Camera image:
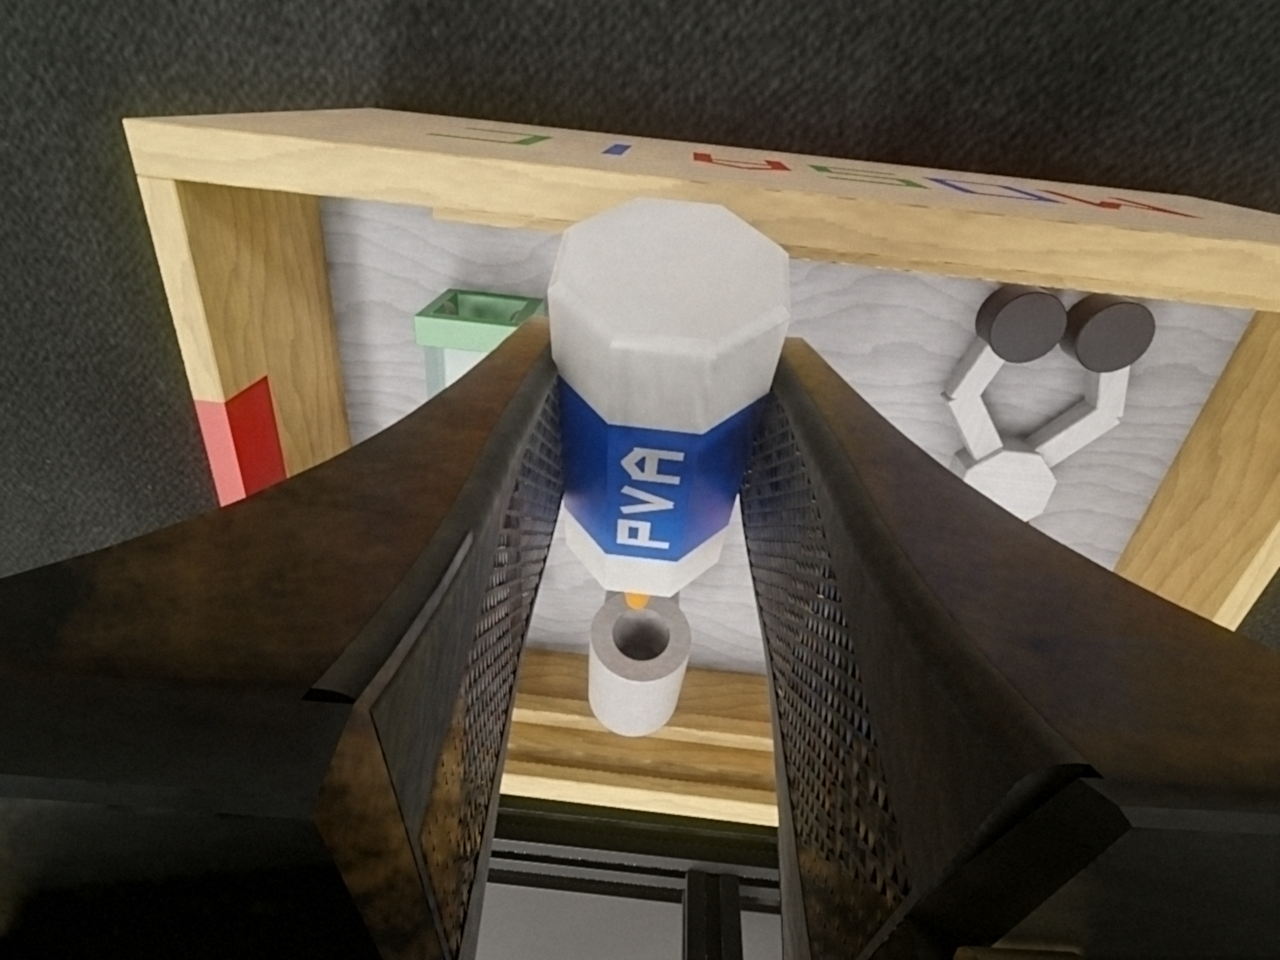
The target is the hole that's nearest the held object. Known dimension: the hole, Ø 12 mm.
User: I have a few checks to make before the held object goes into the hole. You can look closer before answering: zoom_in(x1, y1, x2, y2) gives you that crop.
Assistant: zoom_in(500, 510, 750, 760)
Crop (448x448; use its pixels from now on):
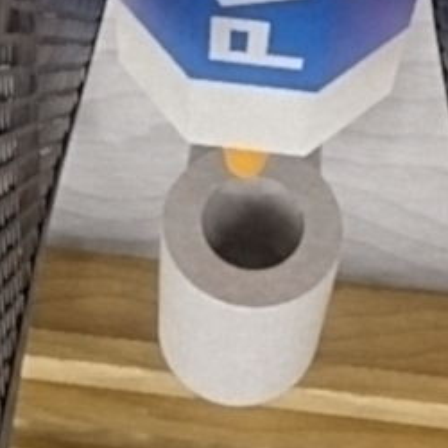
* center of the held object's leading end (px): [245, 160]
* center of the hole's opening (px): [253, 222]
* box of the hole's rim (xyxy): [201, 176, 305, 270]
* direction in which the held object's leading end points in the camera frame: [-0.05, 0.58, 0.81]
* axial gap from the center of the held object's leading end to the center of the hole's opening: 1.17 cm
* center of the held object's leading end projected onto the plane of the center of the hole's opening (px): [239, 212]

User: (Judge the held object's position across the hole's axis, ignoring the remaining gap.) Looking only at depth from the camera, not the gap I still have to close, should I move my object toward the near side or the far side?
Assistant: Toward the near side.

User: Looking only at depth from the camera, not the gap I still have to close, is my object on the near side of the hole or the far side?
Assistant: It's on the far side.

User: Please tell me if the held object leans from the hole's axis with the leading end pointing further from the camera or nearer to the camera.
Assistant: further

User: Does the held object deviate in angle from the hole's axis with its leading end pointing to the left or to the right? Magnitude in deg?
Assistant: 0°
